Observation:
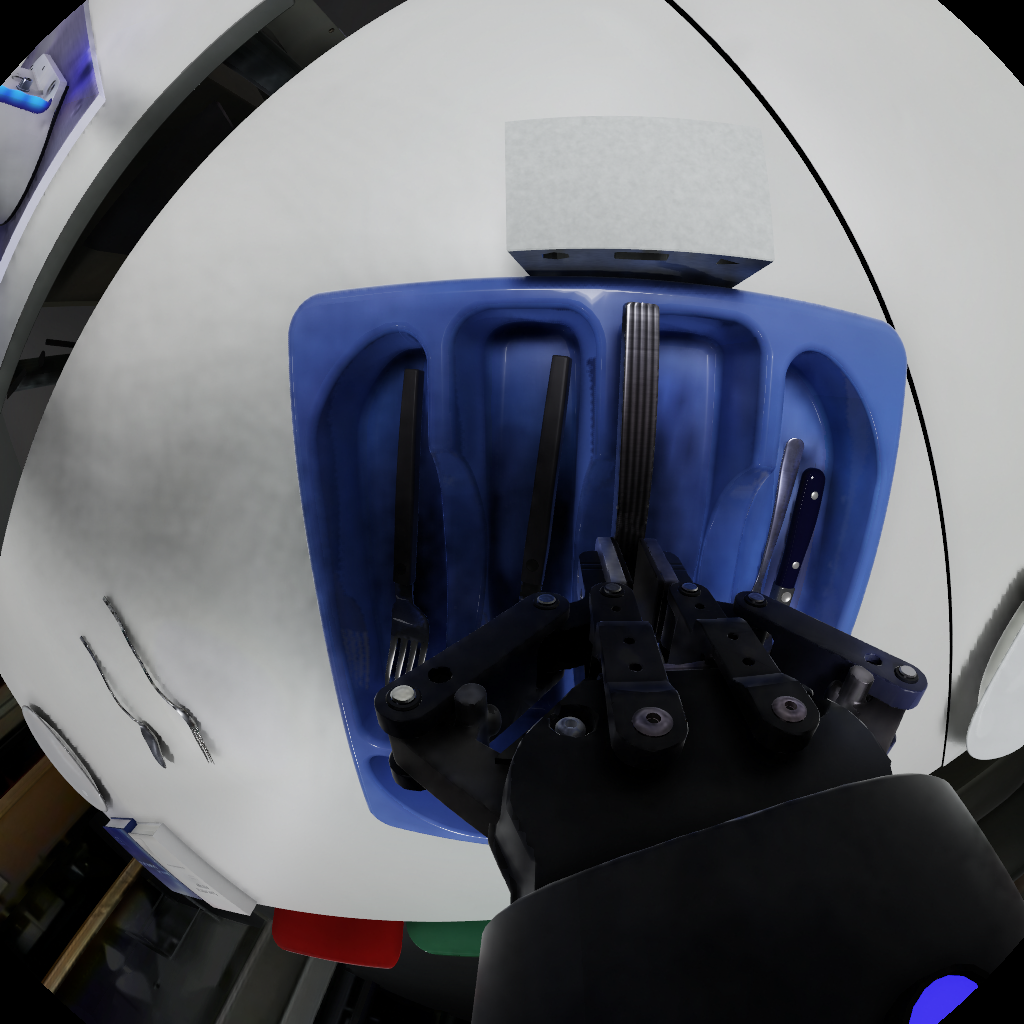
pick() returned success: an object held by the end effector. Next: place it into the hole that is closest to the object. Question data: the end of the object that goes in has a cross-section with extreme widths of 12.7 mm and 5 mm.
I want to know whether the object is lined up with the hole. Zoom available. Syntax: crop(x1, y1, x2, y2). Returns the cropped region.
crop(510, 210, 740, 440)
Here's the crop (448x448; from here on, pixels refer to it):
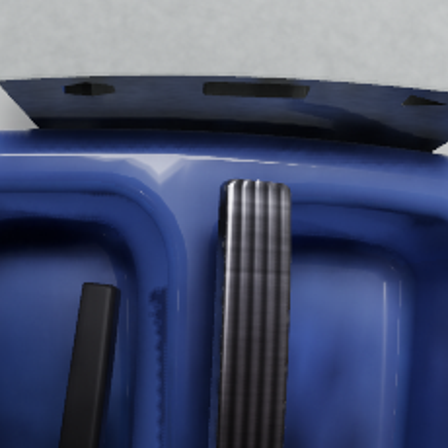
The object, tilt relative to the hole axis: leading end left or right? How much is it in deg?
Right, 1°
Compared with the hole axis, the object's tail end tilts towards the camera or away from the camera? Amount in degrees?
Away, 1°
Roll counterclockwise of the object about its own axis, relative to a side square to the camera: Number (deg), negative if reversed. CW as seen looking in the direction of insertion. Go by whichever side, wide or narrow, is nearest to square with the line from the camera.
-23
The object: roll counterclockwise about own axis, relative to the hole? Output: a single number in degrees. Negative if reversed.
-19
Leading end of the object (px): (255, 181)
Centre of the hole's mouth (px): (256, 90)
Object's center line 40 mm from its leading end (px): (247, 413)
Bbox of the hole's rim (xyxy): [203, 81, 310, 98]
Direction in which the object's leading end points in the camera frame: [0.00, -0.95, -0.33]
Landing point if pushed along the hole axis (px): (253, 87)
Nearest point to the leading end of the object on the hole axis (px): (258, 183)
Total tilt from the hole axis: 2°
